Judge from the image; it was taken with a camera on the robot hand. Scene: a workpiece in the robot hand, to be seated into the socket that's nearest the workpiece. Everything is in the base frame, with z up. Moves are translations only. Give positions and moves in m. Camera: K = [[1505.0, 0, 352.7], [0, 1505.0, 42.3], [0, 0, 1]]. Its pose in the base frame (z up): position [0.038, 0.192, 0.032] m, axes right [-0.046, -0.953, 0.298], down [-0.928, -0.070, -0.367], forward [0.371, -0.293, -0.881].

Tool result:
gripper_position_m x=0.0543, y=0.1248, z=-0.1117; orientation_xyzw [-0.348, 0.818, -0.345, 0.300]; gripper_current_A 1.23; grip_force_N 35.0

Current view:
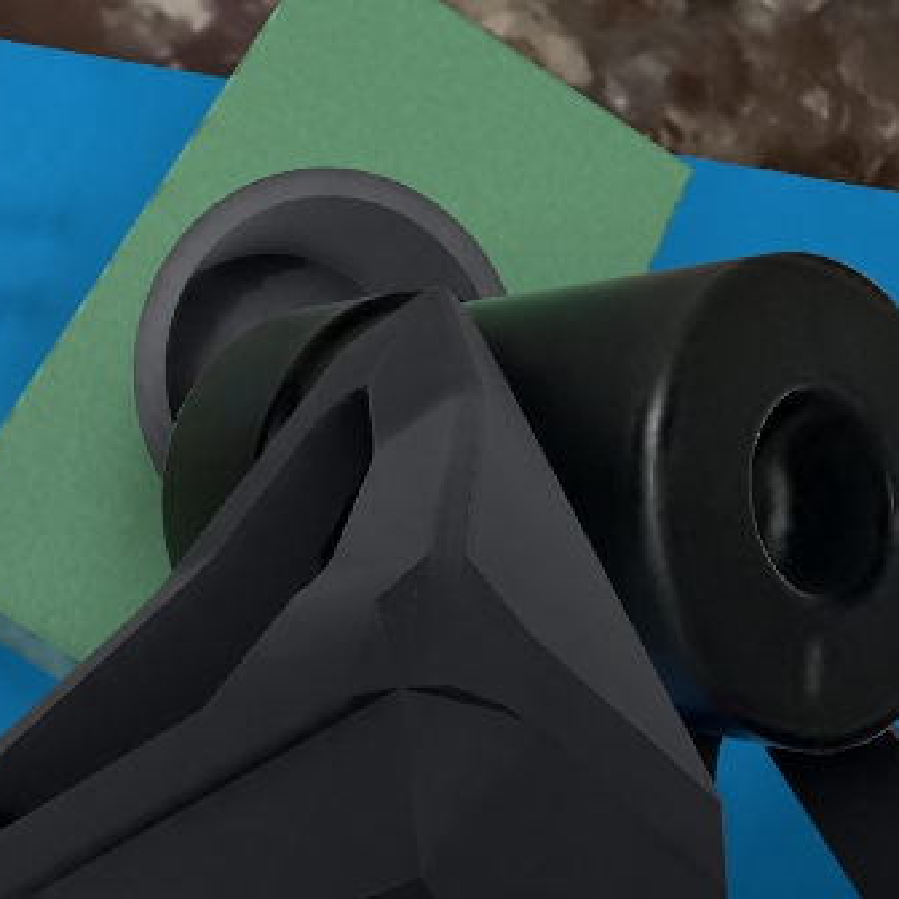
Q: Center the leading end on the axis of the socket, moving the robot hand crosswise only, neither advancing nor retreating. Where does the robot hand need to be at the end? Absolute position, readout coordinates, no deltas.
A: x=0.0704, y=0.1197, z=-0.1117
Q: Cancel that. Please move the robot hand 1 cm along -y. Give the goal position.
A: x=0.0543, y=0.1148, z=-0.1117
